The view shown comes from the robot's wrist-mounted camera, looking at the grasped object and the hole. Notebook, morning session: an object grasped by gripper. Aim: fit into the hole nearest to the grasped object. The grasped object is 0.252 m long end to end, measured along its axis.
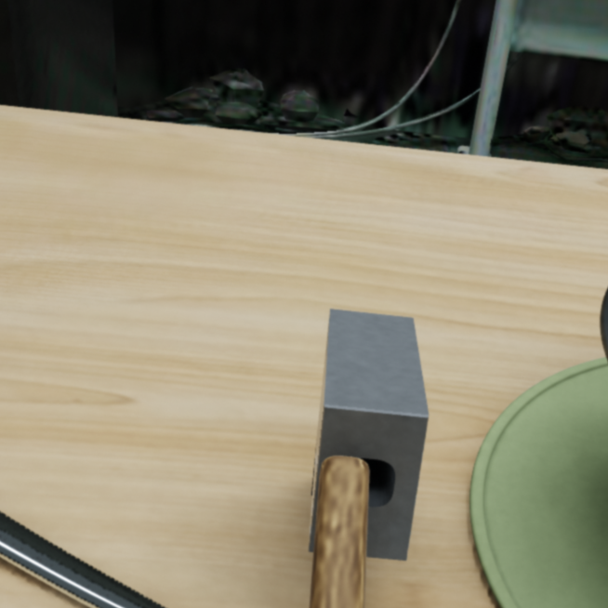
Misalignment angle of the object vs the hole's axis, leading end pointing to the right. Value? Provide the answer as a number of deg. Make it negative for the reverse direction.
2

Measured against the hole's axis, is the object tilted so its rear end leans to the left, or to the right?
left

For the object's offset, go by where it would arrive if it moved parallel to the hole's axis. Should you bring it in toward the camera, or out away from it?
Out away from it

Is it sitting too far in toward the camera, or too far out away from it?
Too far in toward the camera

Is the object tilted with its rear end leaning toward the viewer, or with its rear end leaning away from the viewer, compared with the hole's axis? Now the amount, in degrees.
away, 16°

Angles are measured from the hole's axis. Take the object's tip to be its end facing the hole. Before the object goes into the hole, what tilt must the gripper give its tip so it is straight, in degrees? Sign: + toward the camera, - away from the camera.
-16°
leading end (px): (344, 472)
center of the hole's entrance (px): (367, 483)
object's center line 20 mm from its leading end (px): (338, 573)
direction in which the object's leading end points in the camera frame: [0.01, -0.65, 0.76]

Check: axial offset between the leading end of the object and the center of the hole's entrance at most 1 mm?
no
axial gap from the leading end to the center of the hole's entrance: 24 mm
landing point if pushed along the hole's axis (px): (345, 406)
